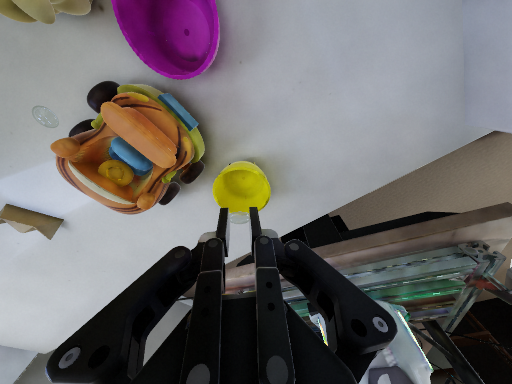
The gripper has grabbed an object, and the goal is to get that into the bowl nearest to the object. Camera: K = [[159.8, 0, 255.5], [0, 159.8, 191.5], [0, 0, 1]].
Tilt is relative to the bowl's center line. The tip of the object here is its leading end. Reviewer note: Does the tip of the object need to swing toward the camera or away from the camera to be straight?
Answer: The tip needs to swing 25° away from the camera.
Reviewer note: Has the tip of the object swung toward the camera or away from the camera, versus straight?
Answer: The tip has swung 25° toward the camera.
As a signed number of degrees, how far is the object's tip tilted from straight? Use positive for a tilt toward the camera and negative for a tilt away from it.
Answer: +25°
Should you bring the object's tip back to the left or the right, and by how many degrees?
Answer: The right, 8°
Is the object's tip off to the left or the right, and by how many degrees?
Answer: The left, 8°
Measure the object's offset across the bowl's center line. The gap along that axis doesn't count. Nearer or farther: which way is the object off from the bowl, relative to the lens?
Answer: Farther
